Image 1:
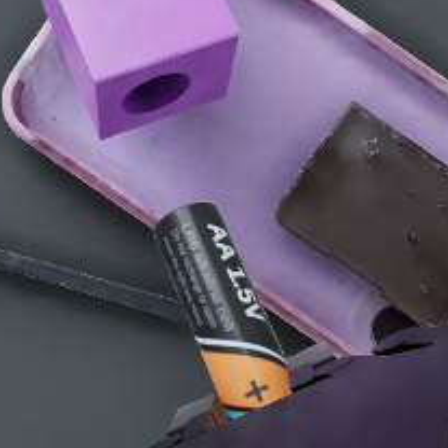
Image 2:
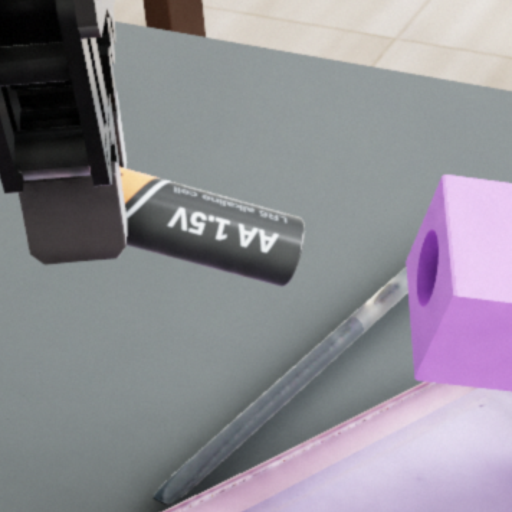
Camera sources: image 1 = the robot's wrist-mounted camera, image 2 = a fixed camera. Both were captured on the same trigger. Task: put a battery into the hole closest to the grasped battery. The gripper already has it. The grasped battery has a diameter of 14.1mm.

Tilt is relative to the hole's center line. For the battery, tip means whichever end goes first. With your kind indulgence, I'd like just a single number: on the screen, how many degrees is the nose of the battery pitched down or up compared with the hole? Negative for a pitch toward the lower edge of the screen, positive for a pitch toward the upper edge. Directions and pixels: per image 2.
-8°

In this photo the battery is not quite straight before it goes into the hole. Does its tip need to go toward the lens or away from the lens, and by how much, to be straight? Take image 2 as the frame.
Toward the lens, 6°

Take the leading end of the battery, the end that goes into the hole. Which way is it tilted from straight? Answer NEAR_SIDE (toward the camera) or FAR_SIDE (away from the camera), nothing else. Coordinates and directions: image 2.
FAR_SIDE

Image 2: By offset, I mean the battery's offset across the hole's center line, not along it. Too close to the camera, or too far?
Too far.
